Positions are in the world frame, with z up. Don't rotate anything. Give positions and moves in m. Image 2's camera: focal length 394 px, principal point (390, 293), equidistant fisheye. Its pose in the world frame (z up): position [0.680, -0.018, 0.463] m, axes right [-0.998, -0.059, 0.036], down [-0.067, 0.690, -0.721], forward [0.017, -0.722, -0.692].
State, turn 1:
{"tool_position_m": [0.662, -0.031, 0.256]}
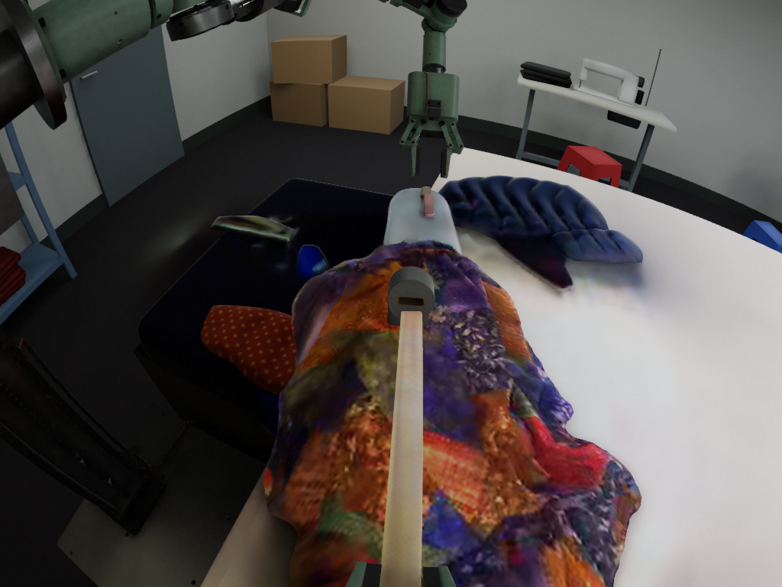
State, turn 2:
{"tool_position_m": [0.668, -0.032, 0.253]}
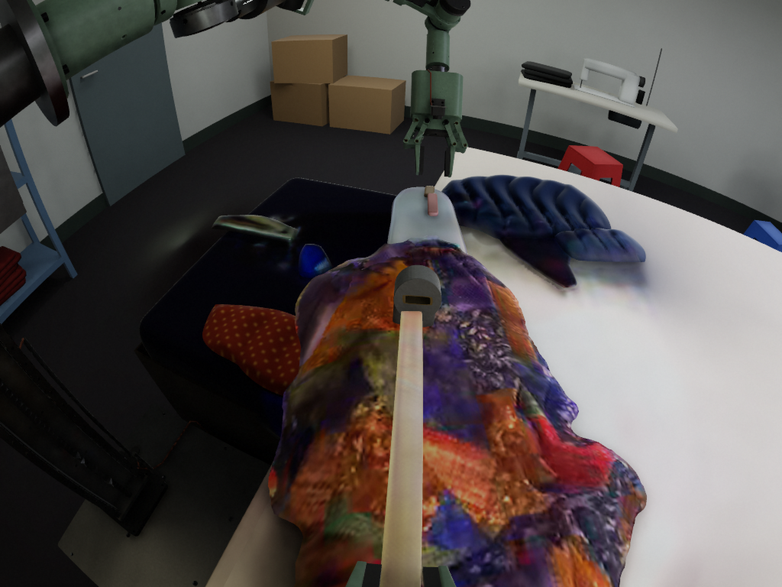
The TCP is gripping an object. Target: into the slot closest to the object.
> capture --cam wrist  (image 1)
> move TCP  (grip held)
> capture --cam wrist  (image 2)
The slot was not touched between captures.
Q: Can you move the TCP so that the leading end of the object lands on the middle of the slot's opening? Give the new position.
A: [0.662, -0.053, 0.249]
